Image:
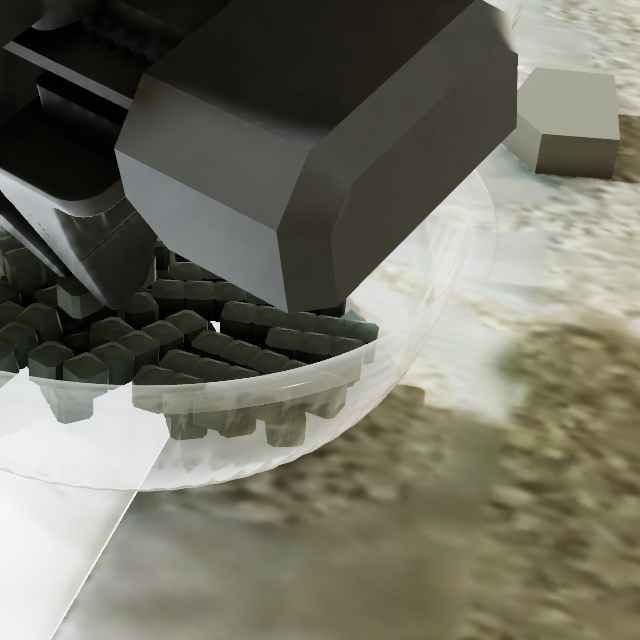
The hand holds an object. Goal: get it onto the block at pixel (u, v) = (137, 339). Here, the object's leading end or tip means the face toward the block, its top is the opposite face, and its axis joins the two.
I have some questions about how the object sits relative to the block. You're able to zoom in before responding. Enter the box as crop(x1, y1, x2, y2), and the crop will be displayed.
crop(0, 160, 350, 510)
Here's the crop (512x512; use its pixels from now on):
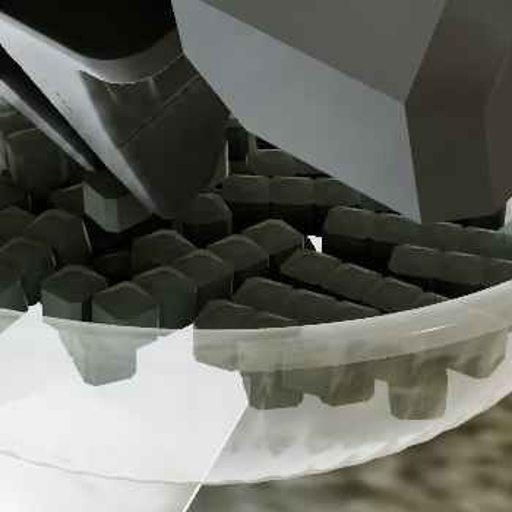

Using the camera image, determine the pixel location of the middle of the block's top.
(201, 263)

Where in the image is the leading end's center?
(157, 192)

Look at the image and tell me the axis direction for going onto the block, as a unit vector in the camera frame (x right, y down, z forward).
[-0.08, 0.83, 0.55]

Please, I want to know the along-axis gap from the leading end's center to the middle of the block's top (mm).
10.9 mm

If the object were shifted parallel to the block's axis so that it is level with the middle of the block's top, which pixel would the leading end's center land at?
(157, 250)

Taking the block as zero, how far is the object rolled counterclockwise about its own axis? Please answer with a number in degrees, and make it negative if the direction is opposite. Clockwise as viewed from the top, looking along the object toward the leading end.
-2

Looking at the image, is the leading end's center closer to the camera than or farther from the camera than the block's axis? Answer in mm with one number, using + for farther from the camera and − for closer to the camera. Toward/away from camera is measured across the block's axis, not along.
+3.5

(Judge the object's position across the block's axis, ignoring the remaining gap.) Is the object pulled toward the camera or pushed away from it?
pushed

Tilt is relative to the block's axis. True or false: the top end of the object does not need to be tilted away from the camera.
False

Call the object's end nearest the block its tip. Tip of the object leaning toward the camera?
No

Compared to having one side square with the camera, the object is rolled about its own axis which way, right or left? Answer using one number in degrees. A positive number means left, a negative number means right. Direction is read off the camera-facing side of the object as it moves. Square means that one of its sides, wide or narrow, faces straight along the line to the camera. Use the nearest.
-33

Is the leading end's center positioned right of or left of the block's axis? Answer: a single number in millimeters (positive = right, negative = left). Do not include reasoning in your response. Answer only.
-6.9

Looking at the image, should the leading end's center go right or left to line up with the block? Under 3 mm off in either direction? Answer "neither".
Right

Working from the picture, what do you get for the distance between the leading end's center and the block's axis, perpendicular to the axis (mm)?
7.7 mm
